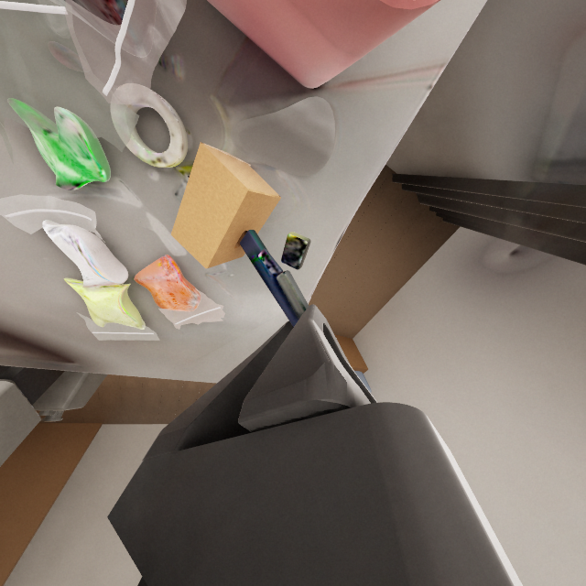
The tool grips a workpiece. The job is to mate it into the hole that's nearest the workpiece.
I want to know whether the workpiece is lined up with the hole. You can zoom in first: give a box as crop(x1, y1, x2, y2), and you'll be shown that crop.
crop(200, 190, 340, 330)
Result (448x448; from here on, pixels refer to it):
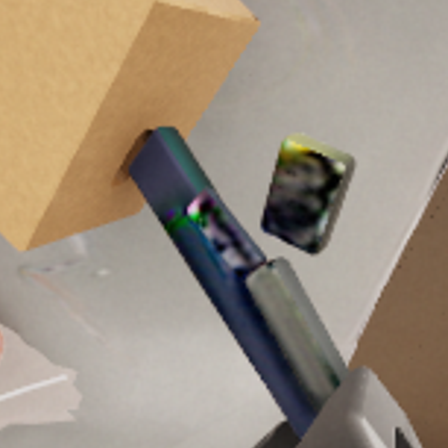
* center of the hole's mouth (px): (133, 157)
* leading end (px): (148, 145)
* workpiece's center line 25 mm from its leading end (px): (214, 251)
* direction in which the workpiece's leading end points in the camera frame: [-0.53, -0.85, 0.03]
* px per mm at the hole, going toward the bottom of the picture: 4.8
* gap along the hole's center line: 2 mm
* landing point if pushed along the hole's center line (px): (139, 136)
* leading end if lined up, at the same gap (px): (142, 166)

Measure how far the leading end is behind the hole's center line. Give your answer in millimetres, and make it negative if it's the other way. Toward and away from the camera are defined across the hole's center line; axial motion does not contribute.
-5

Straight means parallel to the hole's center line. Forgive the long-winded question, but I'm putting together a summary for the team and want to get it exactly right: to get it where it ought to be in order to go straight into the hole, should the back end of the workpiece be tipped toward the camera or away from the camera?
Away

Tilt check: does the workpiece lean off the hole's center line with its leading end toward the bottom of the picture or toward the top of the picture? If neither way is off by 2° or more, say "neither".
up
